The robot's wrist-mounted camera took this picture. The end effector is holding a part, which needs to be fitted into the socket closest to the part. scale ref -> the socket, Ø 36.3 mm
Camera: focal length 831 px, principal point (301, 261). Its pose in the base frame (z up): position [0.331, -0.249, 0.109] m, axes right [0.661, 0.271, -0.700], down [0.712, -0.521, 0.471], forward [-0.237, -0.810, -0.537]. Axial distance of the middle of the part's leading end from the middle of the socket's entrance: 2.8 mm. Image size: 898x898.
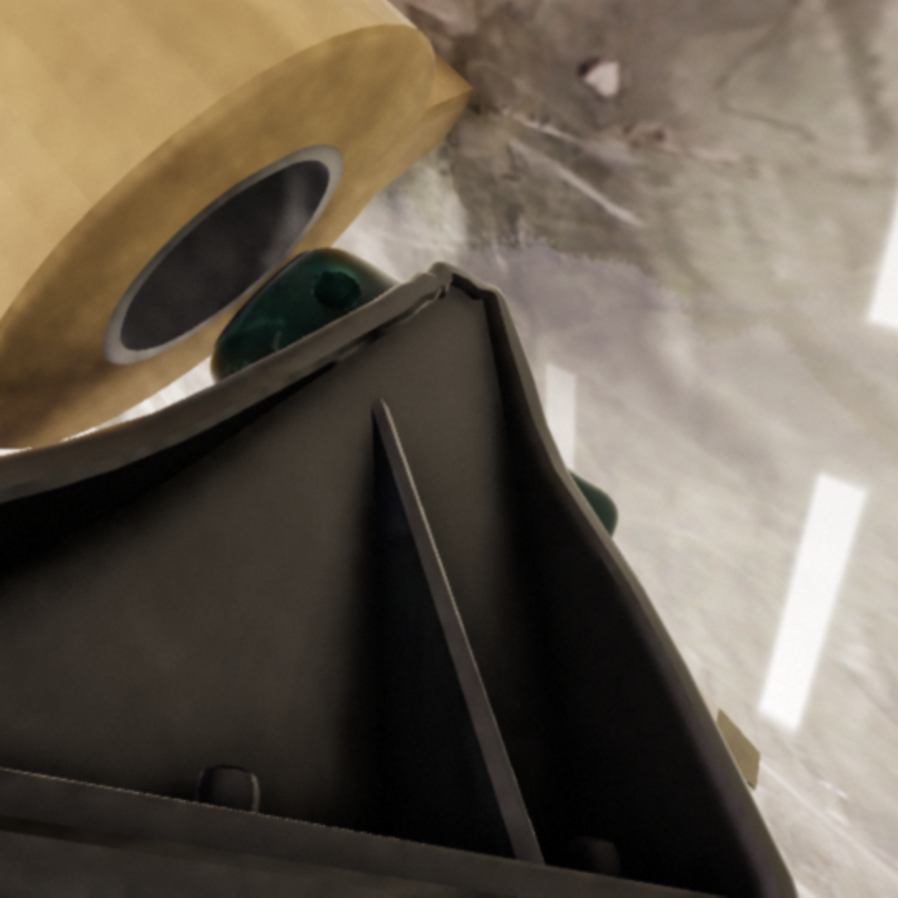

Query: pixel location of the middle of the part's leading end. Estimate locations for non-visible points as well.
(258, 297)

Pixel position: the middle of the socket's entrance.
(229, 259)

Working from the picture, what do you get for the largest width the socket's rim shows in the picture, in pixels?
271 px

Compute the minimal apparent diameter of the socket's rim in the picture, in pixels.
81 px

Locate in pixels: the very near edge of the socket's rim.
(198, 223)

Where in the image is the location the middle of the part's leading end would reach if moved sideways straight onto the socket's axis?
(242, 273)

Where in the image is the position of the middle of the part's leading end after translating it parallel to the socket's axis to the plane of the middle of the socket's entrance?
(246, 284)

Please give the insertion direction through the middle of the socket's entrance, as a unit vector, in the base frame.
[-1.00, 0.00, 0.00]

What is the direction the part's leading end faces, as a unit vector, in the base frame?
[-0.99, 0.04, 0.11]

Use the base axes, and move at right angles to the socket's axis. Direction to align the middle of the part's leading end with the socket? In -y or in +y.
+y

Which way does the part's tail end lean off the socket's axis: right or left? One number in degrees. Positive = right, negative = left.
4

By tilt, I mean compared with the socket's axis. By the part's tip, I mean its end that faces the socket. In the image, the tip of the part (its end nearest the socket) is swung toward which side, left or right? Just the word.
left

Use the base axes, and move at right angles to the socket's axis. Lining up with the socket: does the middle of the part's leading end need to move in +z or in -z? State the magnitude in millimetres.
+z, 7.4 mm

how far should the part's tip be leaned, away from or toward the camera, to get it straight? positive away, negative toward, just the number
+5°

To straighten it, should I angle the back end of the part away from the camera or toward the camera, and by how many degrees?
Toward the camera, 5 degrees

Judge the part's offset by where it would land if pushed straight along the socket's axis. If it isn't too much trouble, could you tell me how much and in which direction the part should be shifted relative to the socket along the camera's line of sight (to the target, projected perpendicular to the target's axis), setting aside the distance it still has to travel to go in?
16.0 mm toward the camera

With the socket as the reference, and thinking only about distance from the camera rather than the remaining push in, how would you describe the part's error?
Further from the camera than the target
